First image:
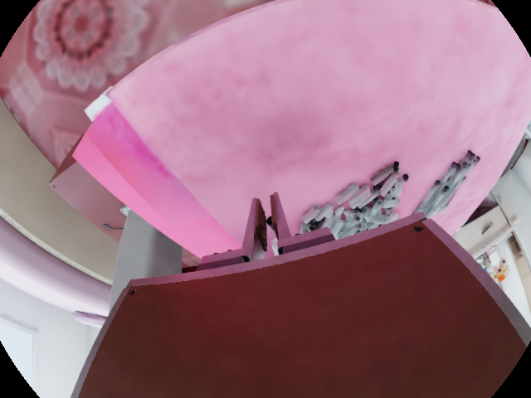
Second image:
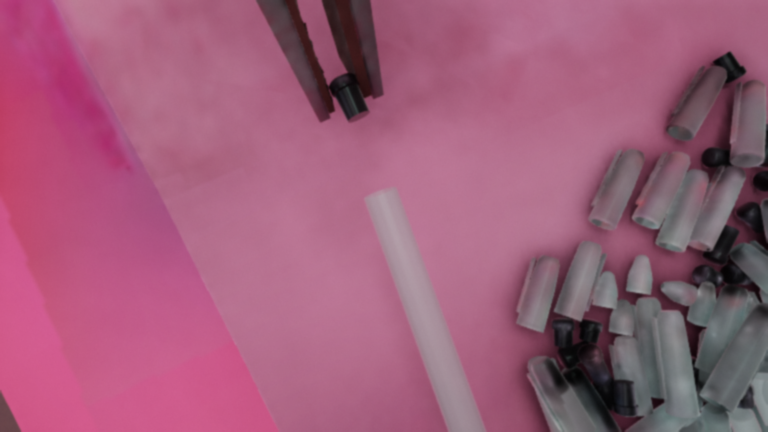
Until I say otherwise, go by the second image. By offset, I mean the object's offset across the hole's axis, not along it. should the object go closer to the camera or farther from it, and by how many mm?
closer to the camera, 3.0 mm
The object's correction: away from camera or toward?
Toward the camera.
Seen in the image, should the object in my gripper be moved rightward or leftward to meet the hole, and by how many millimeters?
Leftward, 1.8 mm
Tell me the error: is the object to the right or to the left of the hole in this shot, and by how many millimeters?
To the right, 1.8 millimeters
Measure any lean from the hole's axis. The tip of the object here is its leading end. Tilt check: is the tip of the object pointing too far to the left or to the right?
right
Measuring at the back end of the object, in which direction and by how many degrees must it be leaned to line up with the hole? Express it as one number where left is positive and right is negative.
-6°
